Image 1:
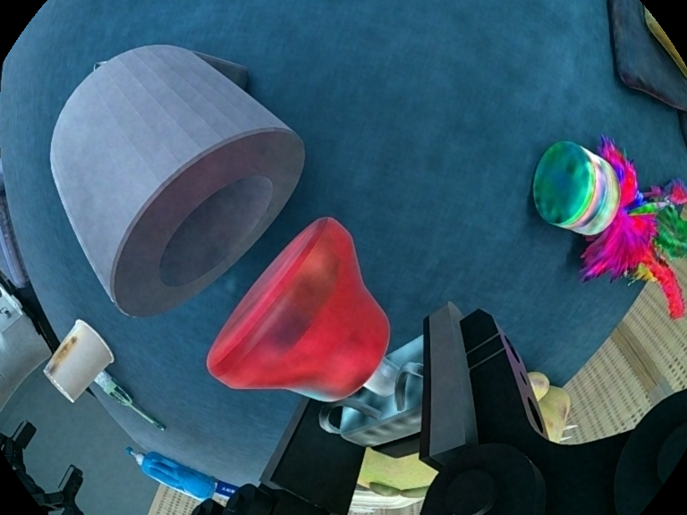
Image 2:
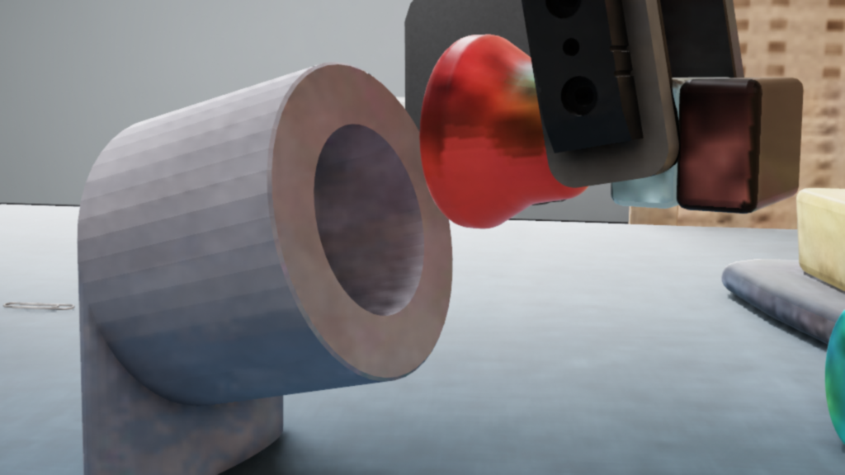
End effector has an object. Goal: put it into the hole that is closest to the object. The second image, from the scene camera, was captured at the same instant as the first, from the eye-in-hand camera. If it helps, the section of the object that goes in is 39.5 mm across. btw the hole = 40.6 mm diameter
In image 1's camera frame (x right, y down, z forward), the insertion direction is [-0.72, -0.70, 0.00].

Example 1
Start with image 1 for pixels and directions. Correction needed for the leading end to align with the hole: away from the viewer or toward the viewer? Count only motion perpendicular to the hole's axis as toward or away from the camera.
away

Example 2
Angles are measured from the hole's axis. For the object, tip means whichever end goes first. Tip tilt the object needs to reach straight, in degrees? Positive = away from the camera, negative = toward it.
+14°

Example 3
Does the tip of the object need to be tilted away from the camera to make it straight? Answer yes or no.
yes

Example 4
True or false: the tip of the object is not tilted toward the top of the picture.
True

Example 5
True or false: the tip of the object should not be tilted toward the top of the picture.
False
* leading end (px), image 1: [260, 286]
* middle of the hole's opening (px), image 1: [219, 234]
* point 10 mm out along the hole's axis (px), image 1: [242, 260]
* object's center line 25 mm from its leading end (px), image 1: [349, 354]
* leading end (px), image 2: [466, 132]
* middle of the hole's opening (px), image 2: [373, 219]
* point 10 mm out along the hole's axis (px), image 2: [413, 210]
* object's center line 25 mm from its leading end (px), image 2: [577, 135]
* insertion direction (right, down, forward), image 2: [-0.85, 0.18, 0.50]
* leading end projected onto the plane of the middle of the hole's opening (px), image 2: [383, 153]
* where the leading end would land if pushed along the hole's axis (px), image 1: [197, 217]

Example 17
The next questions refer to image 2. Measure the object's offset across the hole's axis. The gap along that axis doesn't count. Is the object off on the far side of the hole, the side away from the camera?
Yes

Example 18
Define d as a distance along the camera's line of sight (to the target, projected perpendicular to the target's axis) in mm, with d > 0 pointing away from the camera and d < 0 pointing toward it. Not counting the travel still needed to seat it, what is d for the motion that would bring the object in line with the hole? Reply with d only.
-10.7
